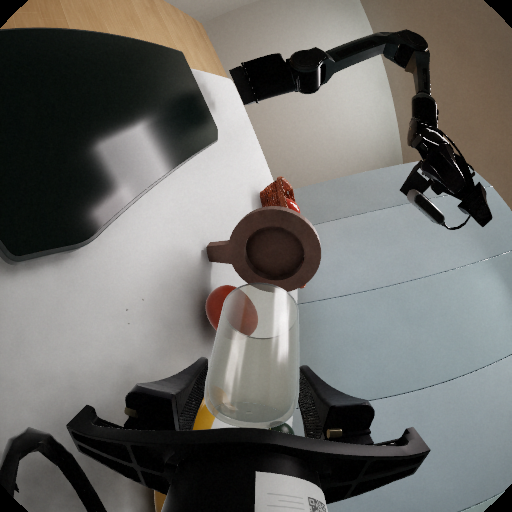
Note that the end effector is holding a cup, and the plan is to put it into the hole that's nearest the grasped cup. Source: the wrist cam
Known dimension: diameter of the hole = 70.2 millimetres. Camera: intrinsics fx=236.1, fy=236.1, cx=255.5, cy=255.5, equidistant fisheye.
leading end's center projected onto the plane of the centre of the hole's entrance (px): (272, 266)
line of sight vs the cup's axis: 42.1 degrees
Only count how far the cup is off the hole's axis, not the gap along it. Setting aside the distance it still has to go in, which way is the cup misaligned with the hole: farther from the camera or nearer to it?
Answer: Farther
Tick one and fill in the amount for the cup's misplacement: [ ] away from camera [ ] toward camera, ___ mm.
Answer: Away from camera, 15 mm
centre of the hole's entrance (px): (273, 255)
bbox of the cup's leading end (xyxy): [222, 282, 298, 338]
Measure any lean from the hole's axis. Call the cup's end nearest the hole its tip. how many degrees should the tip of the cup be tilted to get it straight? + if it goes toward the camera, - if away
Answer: +1.5°
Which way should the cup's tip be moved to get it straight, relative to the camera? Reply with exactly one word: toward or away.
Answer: toward
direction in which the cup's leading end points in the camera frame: [0.08, -0.47, 0.88]
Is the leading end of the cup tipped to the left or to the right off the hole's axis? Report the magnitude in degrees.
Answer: 6.1 degrees left
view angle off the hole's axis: 28.7 degrees
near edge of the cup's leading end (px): (268, 282)
